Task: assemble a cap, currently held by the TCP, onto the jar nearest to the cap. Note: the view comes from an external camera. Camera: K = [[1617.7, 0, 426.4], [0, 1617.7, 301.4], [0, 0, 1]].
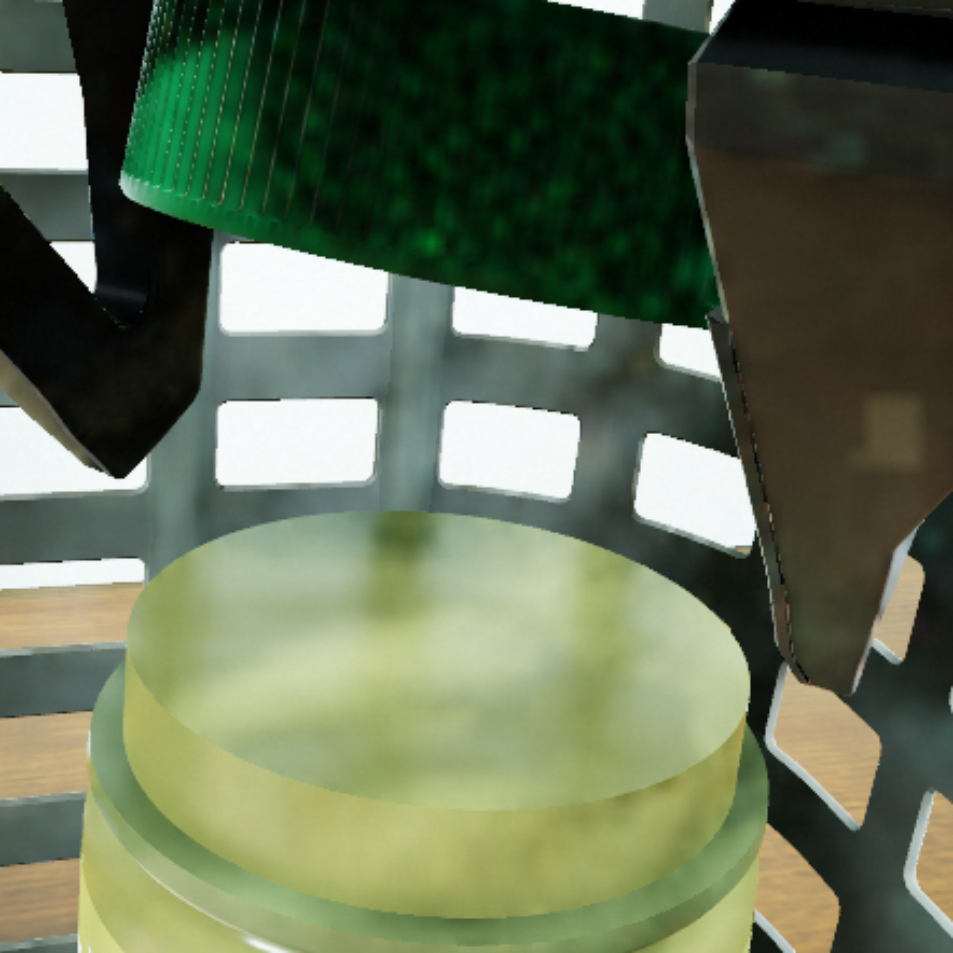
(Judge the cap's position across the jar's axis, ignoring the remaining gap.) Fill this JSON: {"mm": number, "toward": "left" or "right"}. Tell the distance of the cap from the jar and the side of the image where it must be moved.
{"mm": 3.0, "toward": "left"}
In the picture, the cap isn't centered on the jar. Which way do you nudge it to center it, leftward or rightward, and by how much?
Leftward, 3.0 mm
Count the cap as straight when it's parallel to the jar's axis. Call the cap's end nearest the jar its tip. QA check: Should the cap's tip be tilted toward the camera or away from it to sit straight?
The tip should be tilted 9.0° away from the camera.
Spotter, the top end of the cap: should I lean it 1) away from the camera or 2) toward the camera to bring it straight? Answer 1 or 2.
2
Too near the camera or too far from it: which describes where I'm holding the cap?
Too near the camera.
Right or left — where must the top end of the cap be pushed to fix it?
It must be pushed to the left.
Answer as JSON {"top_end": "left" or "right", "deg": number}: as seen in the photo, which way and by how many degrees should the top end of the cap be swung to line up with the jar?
{"top_end": "left", "deg": 6.0}
